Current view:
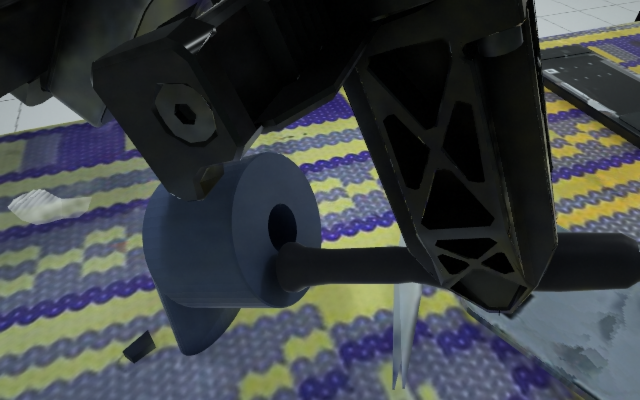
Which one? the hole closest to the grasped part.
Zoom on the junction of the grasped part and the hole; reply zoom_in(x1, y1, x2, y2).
zoom_in(240, 150, 490, 400)
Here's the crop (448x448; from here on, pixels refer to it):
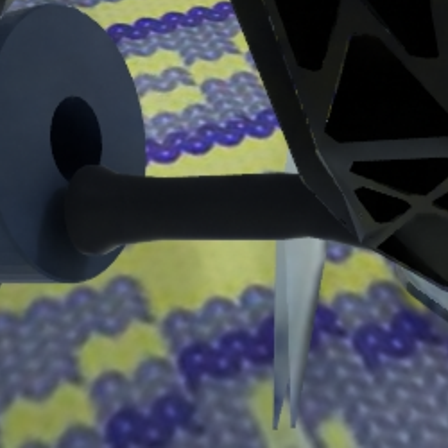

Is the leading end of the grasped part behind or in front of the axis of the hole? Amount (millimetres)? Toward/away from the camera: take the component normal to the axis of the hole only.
in front, 3.0 mm

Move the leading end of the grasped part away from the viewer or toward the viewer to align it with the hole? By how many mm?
away, 3.0 mm

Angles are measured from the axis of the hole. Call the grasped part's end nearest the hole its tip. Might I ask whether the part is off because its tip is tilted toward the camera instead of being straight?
Yes

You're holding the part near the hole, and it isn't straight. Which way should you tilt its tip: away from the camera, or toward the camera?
away

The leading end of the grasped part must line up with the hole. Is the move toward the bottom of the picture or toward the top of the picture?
up

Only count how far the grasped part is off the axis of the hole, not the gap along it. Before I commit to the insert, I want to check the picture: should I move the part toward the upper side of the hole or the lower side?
Move it toward the upper side in the picture.

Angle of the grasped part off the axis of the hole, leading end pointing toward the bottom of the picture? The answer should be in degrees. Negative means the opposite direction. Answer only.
-1.5

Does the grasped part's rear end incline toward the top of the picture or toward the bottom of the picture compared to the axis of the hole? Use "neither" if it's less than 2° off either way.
neither

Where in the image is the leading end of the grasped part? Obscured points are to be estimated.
(86, 209)

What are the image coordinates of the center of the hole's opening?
(77, 140)

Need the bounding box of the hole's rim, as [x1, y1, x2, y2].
[50, 95, 102, 185]

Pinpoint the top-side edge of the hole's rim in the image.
(74, 95)

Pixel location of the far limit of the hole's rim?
(101, 140)

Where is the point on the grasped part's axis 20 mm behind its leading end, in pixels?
(188, 207)

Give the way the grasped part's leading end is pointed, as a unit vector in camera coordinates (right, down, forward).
[-0.88, 0.09, 0.47]

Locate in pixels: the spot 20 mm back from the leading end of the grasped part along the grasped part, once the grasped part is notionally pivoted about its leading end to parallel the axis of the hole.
(186, 204)

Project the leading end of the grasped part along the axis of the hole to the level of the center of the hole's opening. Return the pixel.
(72, 210)

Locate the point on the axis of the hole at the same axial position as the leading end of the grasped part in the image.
(90, 139)
